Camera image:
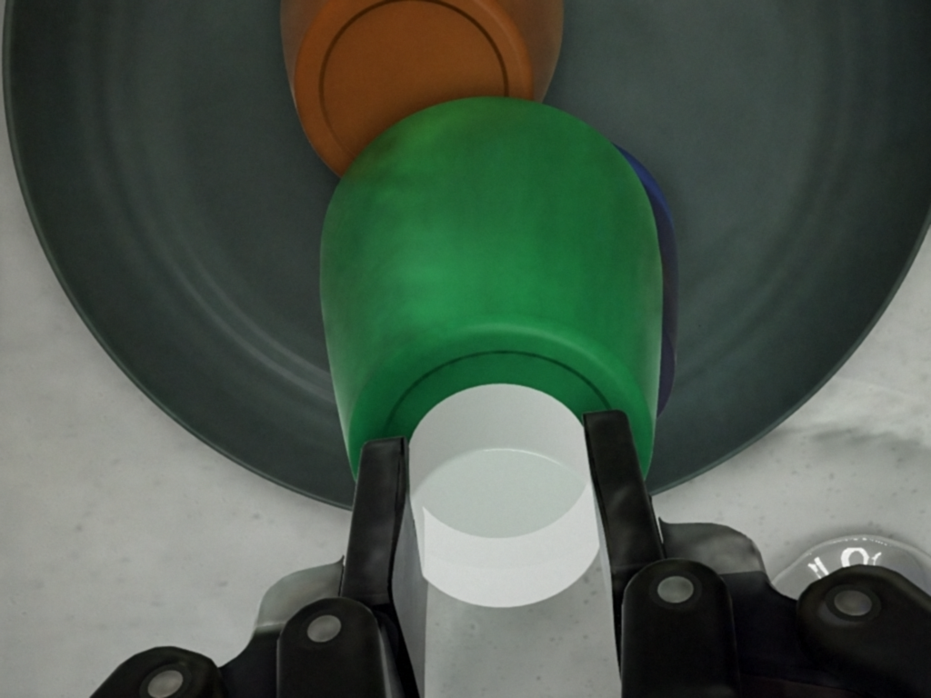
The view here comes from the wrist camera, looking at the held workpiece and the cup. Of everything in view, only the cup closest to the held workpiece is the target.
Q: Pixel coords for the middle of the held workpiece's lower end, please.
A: [499, 464]
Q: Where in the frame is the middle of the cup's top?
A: [500, 453]
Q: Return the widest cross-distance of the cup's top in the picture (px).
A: 307
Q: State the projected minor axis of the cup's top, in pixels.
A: 254
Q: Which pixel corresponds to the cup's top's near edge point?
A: [492, 317]
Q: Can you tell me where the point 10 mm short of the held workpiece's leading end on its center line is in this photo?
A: [501, 501]
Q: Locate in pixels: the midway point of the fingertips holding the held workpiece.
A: [499, 471]
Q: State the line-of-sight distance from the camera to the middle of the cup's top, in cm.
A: 18.6 cm
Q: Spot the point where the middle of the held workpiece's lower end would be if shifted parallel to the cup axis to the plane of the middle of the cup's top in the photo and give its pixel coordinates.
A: [497, 436]
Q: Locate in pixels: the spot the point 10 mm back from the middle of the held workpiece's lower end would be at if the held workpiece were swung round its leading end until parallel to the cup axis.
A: [501, 501]
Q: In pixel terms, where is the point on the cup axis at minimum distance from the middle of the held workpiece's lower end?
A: [502, 481]
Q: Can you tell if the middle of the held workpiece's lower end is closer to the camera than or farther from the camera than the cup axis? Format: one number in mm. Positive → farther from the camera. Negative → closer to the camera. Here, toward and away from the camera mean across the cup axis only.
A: -3.4
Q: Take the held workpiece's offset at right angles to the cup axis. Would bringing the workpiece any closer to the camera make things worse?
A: Yes
